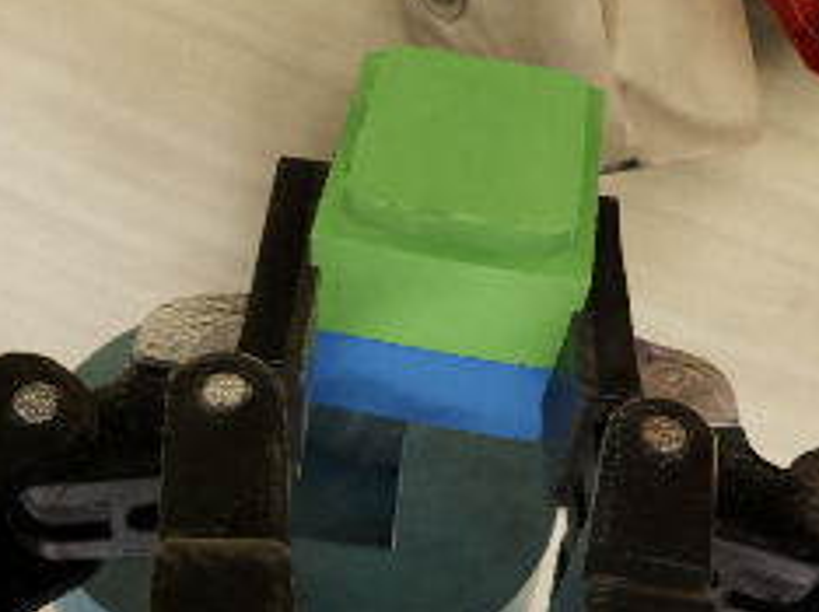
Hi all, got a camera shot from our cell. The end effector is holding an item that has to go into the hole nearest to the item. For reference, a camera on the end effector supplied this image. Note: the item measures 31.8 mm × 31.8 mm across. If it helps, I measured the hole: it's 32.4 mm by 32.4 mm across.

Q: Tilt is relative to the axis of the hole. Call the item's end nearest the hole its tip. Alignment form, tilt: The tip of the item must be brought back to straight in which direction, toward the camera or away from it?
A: The tip must be brought back 16° toward the camera.

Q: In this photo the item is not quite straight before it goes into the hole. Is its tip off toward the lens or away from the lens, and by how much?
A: Away from the lens, 16°

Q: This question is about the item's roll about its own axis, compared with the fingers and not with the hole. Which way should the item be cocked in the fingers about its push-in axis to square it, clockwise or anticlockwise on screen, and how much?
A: anticlockwise, 5°

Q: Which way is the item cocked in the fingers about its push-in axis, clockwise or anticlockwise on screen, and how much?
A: clockwise, 5°

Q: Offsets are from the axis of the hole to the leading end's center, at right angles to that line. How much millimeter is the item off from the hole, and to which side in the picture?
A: 19 mm to the right

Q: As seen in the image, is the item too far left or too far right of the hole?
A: Too far right

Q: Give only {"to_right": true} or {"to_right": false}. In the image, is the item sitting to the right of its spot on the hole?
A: {"to_right": true}

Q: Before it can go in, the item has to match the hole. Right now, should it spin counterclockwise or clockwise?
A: counterclockwise

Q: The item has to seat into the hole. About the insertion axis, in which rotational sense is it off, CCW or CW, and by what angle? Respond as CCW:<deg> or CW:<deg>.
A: CW:5

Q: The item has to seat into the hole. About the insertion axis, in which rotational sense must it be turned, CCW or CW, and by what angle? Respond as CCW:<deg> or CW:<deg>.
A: CCW:5

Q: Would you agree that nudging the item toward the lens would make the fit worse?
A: No
